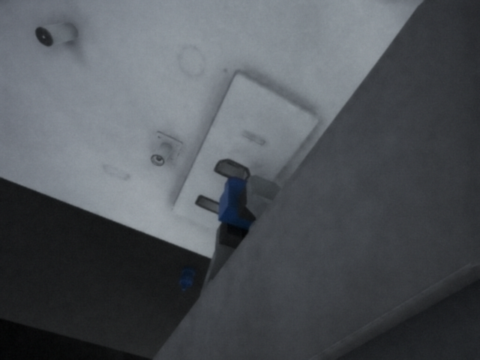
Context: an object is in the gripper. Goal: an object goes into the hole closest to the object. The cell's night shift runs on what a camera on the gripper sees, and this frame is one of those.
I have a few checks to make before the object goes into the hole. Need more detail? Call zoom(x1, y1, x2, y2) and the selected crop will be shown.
zoom(190, 150, 300, 260)
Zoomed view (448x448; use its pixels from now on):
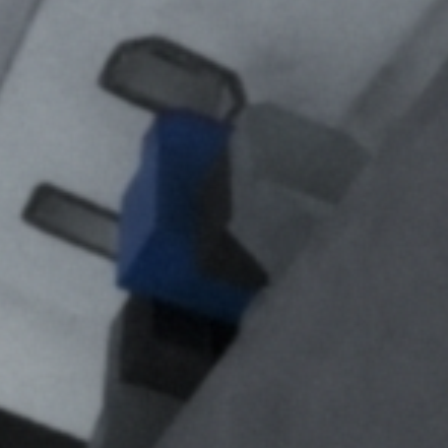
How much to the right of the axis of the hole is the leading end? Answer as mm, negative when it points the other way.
6
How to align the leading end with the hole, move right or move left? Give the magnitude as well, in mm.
left, 6 mm
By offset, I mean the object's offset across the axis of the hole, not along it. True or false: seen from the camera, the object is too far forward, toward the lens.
True
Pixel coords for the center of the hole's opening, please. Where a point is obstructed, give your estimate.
(178, 85)
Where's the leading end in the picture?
(209, 139)
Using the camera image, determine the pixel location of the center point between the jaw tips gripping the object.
(233, 223)
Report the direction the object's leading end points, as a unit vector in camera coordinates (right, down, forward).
[-0.01, -0.65, 0.76]
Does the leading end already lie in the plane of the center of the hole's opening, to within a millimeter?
no
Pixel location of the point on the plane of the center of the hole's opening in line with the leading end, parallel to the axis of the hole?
(221, 73)
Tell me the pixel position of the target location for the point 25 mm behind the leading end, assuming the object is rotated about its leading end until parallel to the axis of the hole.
(187, 266)
